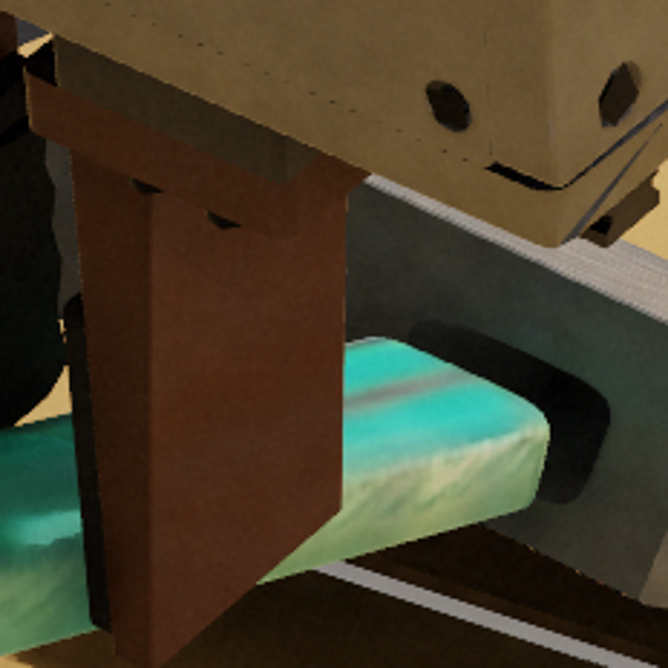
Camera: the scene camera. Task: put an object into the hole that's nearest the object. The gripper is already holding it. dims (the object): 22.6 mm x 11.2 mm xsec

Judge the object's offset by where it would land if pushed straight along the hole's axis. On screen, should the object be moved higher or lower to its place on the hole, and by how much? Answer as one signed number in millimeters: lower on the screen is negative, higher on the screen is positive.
+1.6 mm
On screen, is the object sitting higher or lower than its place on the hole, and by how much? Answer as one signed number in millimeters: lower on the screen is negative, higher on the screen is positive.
-1.6 mm
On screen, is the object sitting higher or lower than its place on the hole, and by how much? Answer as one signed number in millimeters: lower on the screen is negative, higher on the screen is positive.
-1.6 mm
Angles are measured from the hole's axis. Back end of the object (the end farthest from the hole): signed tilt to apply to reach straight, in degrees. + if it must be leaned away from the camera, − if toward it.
-3°
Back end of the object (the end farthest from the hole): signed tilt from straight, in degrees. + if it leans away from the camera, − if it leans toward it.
3°
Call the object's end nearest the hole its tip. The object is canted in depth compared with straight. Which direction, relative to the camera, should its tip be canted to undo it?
Away from the camera
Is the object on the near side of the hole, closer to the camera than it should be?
No
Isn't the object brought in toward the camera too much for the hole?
No
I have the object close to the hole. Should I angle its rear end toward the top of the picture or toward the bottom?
Top
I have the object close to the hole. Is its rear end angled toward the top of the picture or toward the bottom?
Bottom
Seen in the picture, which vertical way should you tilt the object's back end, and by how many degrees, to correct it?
Up, 15°
